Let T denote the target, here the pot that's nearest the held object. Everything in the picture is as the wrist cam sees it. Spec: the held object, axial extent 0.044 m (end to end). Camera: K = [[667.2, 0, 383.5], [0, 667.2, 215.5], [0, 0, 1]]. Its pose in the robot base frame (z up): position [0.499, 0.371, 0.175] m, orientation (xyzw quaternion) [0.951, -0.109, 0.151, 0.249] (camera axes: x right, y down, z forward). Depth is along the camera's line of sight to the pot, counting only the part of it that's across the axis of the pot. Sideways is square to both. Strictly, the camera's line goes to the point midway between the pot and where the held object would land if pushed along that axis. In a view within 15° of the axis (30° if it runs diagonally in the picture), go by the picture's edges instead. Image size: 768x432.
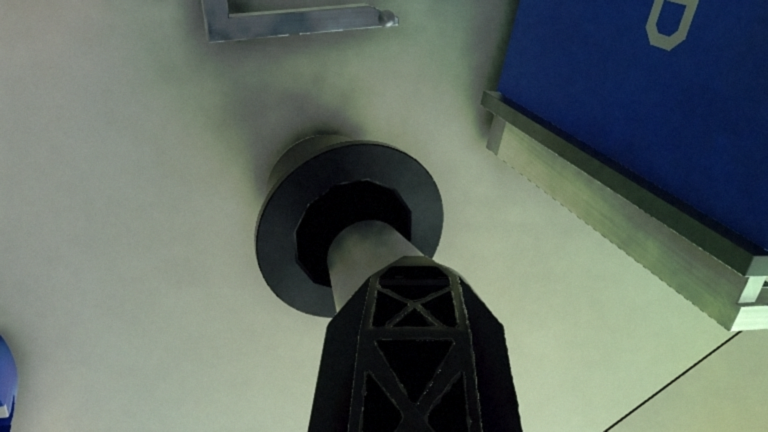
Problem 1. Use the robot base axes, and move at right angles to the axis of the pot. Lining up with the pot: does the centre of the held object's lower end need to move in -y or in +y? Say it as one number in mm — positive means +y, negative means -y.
5
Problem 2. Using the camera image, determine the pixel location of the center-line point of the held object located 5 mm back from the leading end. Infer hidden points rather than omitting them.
[370, 264]
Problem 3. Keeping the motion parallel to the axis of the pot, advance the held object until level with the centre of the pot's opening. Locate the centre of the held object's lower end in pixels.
[362, 251]
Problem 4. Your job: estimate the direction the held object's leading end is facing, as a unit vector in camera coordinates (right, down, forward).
[-0.30, -0.44, 0.84]
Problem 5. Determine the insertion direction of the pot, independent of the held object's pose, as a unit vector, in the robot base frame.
[0.00, 0.00, -1.00]
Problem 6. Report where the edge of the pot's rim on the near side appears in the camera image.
[325, 192]
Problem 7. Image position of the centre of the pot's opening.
[354, 236]
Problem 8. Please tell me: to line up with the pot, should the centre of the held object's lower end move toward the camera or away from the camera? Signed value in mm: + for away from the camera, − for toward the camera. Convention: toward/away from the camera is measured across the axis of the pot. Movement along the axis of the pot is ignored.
-5
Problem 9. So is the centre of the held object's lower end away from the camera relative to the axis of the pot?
Yes
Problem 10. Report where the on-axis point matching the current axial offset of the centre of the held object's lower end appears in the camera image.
[356, 239]
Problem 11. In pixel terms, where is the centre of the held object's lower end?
[365, 254]
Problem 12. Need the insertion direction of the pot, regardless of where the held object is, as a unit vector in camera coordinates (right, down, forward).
[-0.34, -0.44, 0.83]
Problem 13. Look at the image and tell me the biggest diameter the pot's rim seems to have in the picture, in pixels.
119
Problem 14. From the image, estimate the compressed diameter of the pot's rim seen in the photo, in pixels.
99
